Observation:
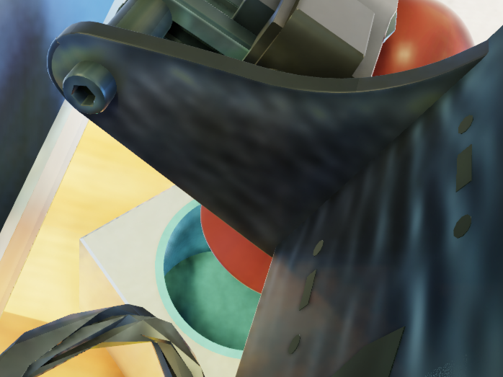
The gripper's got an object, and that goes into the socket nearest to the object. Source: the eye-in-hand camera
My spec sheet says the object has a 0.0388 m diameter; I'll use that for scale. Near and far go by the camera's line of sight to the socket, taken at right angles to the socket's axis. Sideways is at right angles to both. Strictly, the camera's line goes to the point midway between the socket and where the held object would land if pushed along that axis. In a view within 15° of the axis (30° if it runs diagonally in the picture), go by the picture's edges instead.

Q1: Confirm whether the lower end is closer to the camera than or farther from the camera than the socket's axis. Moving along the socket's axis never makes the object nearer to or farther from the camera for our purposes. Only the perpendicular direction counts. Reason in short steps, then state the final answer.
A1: Lower end at (269, 236), socket at (247, 267)
Gap along the axis ≈ 10.0 mm
Pushed straight in, it lands at (260, 252)
Its miss has a component of 19.8 px farther from the camera
Scale that way ≈ 3.47 px/mm
Offset = 19.8 / 3.47 = 5.7 mm
So: farther
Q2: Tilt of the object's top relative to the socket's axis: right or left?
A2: right
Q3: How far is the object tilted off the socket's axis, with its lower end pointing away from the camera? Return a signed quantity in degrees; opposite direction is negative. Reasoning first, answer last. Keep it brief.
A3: Lower end at (269, 236)
50 mm back along its center line: (381, 93)
If it were straight, that would be at (331, 124)
The difference has a component of 61.8 px farther from the camera
At about 3.72 px/mm, that's 61.8 / 3.72 = 16.6 mm
Its top leans asin(16.6 / 50) = 19° that way, so its lower end points closer to the camera
So: -19
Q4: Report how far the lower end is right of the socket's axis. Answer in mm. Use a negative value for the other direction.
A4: 1.2
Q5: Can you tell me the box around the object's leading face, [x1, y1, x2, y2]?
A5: [198, 177, 334, 303]
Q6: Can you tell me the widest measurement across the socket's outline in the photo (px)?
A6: 166 px
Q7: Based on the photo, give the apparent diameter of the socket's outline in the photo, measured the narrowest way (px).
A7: 151 px
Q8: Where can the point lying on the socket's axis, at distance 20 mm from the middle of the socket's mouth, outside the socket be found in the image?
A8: (264, 234)
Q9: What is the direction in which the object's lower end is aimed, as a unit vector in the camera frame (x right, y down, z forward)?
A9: [-0.48, 0.67, 0.56]
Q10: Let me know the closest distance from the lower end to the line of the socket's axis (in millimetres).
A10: 5.8 mm
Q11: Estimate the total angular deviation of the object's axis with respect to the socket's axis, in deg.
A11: 21 degrees
